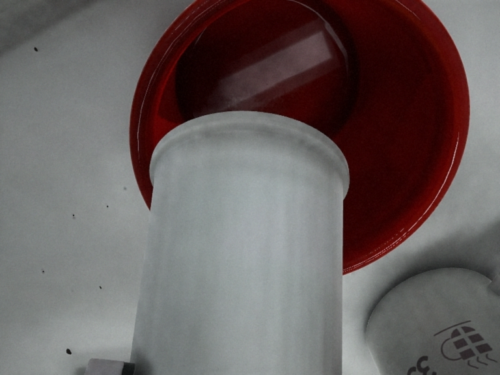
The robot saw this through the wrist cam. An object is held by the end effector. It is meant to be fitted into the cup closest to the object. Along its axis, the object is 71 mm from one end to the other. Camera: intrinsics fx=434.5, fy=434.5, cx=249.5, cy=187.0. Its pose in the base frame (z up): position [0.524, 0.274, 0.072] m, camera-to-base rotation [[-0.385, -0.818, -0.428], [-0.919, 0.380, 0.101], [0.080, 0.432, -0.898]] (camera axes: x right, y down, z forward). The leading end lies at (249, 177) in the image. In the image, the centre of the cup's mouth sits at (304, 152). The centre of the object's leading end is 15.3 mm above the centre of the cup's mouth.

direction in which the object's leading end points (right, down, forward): [0.06, -0.83, 0.55]
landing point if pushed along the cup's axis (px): (244, 154)
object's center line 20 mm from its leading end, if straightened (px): (257, 220)
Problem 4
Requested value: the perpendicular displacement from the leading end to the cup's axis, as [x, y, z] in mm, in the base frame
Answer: [-6.3, -14.6, 0.0]
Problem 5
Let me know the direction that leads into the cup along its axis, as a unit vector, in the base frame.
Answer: [0.00, 0.00, -1.00]
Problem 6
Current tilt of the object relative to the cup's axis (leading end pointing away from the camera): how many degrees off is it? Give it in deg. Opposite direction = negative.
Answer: -27.2
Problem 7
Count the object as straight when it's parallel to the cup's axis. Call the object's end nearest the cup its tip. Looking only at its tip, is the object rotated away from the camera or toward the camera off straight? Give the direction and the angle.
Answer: Toward the camera, 27.2°
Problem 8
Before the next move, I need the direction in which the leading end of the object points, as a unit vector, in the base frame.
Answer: [0.42, -0.31, -0.85]
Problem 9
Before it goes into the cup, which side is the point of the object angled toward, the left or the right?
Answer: It's angled toward the right.
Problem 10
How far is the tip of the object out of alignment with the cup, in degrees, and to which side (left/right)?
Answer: 17.0 degrees, right
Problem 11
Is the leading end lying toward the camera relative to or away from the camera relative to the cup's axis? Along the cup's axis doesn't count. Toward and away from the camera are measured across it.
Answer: toward
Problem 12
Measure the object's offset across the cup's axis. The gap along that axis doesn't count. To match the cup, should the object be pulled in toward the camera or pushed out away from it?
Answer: Pushed out
